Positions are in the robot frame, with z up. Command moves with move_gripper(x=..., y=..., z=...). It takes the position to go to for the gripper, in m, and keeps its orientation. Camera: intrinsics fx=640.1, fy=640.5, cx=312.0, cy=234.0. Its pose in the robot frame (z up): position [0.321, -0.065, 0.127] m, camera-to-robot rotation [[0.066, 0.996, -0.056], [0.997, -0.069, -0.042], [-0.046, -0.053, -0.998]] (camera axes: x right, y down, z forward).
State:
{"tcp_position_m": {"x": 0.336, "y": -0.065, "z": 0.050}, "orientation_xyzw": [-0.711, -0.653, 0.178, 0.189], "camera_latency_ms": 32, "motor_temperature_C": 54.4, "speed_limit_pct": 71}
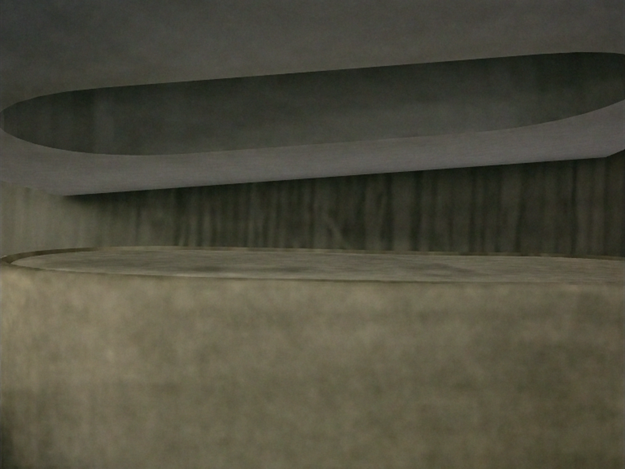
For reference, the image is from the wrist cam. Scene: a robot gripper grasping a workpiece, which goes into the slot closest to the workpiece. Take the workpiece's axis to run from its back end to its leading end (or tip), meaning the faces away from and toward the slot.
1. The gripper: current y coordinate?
-0.065 m
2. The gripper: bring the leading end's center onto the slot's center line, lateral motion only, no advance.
move_gripper(x=0.336, y=-0.067, z=0.043)
